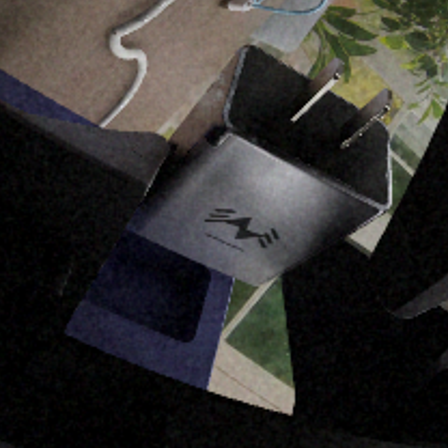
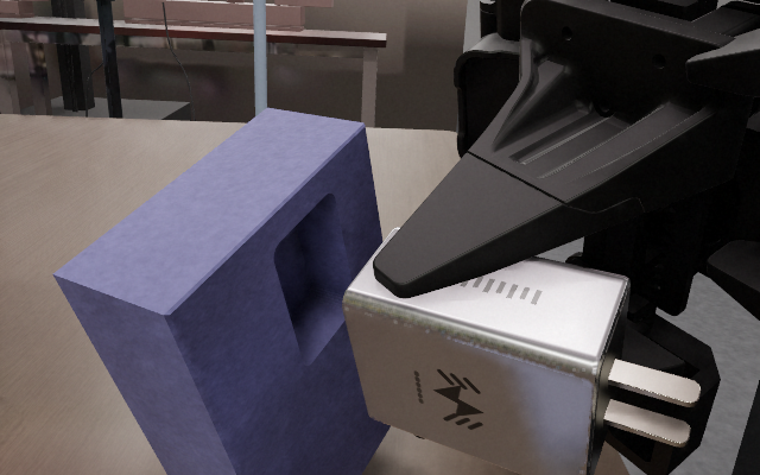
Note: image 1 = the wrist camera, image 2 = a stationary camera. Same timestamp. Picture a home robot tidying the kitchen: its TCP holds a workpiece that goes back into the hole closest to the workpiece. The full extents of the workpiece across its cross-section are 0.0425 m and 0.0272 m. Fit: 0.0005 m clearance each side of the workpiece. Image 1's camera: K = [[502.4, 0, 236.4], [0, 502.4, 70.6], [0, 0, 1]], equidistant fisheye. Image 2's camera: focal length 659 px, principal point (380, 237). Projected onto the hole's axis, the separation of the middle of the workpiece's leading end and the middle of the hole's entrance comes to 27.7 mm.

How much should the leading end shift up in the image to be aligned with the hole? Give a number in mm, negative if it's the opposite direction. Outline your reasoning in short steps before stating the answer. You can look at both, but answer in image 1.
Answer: Leading end at (207, 222), hole at (141, 279)
Gap along the axis ≈ 27.7 mm
Pushed straight in, it lands at (170, 254)
Its miss has a component of 31.2 px up in the image
Scale that way ≈ 2.86 px/mm
Offset = 31.2 / 2.86 = 10.9 mm
So: -10.9
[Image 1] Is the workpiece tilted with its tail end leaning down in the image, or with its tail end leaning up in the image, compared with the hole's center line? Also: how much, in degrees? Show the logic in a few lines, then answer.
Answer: Leading end at (207, 222)
50 mm back along its center line: (313, 129)
If it were straight, that would be at (310, 127)
The difference has a component of 1.8 px down in the image
At about 3.73 px/mm, that's 1.8 / 3.73 = 0.5 mm
Its tail end leans asin(0.5 / 50) = 1° that way, so its leading end points up in the image
So: 1° down
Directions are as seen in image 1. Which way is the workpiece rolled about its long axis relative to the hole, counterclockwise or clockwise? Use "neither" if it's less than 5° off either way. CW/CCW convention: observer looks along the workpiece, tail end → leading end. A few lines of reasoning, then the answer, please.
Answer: Across its leading end, its midline runs from (140, 189) to (270, 250)
Matched to the hole, that would run from (140, 188) to (270, 251)
So it's rolled about 1° counterclockwise
So: neither
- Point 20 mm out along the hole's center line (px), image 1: (165, 259)
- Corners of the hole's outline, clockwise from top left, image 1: (94, 212), (213, 269), (192, 346), (60, 288)
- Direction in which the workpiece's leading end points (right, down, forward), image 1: [-0.49, 0.60, 0.63]
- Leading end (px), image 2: (382, 324)
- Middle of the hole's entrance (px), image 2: (319, 281)
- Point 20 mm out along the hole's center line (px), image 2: (382, 300)
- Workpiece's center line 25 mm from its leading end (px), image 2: (482, 353)
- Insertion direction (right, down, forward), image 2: [-0.87, -0.21, 0.45]
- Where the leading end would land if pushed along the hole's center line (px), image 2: (288, 294)
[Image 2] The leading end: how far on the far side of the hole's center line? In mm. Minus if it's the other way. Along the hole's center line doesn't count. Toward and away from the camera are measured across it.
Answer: -12.9
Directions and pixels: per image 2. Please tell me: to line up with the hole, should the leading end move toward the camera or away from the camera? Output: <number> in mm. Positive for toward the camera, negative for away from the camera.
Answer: -12.9
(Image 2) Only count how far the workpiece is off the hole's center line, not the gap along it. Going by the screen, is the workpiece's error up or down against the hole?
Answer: The error is down on the screen.
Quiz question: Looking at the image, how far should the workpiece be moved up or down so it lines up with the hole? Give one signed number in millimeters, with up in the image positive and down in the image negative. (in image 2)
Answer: +5.7 mm
